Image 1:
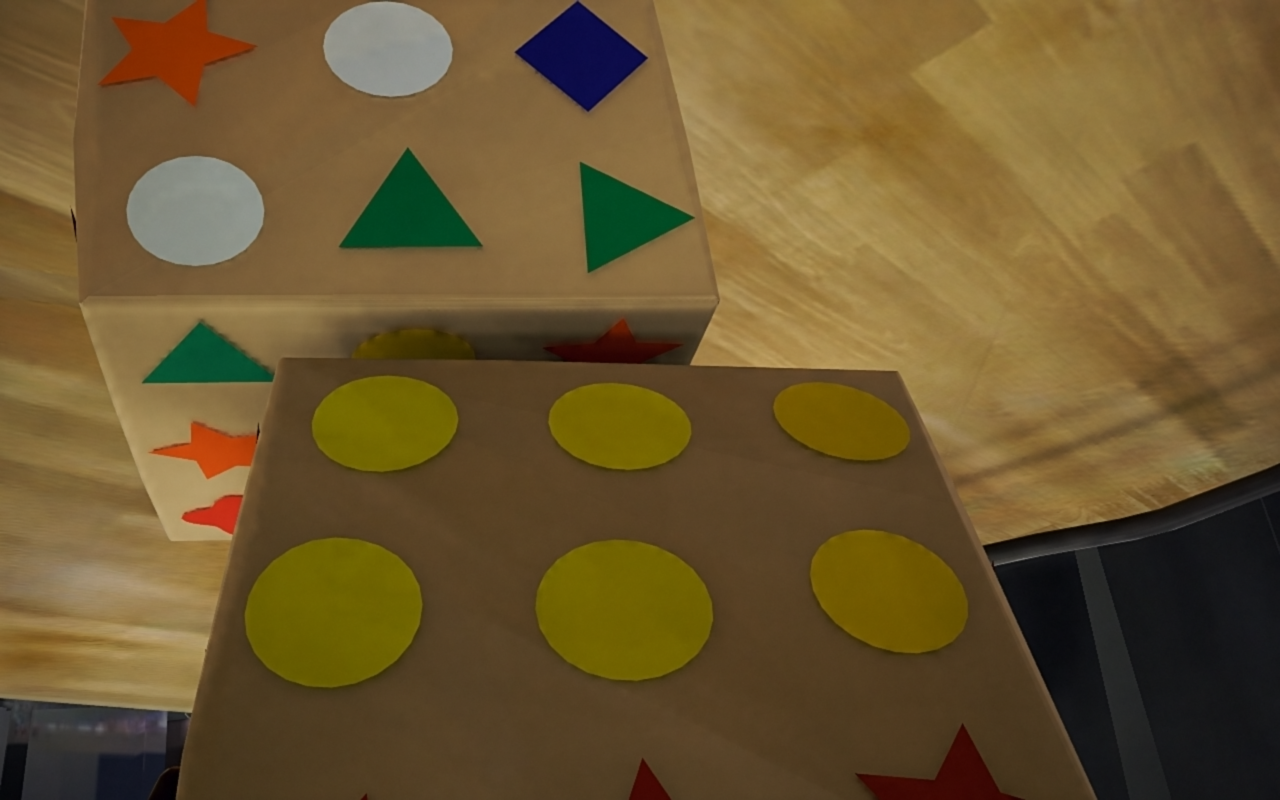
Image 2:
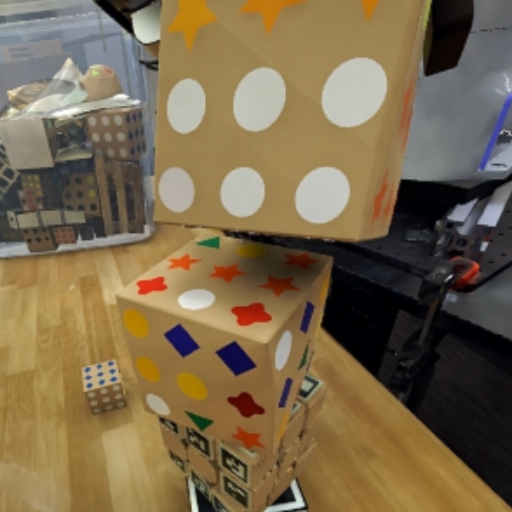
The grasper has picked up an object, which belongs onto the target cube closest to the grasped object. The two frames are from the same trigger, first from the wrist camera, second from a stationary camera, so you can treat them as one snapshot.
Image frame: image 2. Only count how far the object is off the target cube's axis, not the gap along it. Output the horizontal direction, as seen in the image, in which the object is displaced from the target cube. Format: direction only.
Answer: right

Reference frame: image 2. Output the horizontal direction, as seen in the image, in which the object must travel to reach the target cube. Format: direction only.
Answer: left

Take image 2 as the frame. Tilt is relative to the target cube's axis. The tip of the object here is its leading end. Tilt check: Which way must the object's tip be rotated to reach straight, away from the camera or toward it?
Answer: The tip must be rotated 20.4° away from the camera.

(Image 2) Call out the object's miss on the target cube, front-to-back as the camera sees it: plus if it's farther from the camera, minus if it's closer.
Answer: -3.3 mm

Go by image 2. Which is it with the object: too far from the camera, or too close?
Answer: Too close to the camera, 3.3 mm.

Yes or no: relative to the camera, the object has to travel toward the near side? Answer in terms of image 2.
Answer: No

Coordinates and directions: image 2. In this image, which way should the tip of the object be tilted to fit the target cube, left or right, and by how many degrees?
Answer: Right, 5.8 degrees

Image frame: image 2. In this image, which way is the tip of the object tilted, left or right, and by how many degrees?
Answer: Left, 5.8 degrees
